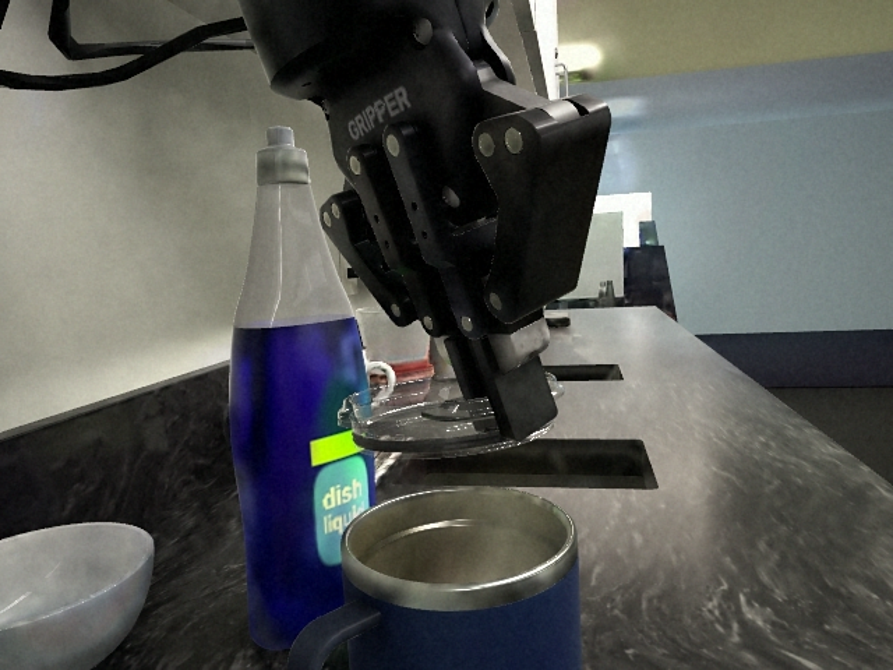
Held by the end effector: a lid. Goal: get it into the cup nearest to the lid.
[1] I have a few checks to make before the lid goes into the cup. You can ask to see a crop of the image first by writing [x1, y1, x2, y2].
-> [280, 240, 710, 670]
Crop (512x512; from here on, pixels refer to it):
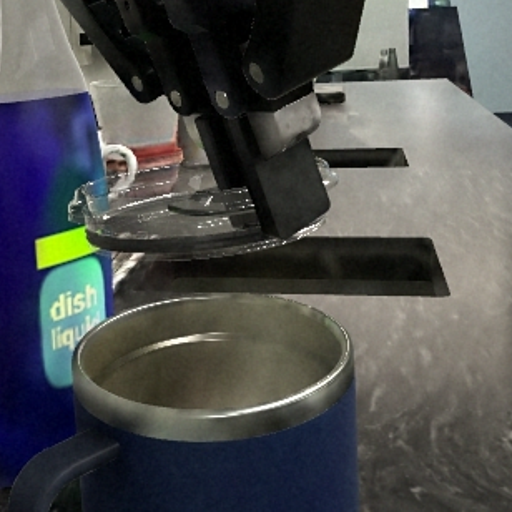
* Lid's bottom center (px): x=207, y=229
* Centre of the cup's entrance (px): x=211, y=341
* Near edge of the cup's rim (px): x=215, y=408
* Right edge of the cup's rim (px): x=341, y=334
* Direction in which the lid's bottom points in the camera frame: [0.11, 0.99, 0.05]
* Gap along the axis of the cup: 32.1 mm
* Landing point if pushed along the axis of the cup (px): x=212, y=320

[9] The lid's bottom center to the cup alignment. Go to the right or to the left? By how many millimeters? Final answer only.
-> 0.7 mm left

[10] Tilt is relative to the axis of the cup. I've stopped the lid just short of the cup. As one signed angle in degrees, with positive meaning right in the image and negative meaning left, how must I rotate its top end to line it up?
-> 3°

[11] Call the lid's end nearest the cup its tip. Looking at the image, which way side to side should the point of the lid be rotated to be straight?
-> Left

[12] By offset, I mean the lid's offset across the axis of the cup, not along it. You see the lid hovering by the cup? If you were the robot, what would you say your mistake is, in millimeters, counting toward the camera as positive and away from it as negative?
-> -17.4 mm

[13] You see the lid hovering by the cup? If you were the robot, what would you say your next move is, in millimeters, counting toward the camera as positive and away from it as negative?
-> +17.4 mm

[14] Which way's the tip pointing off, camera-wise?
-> Toward the camera.
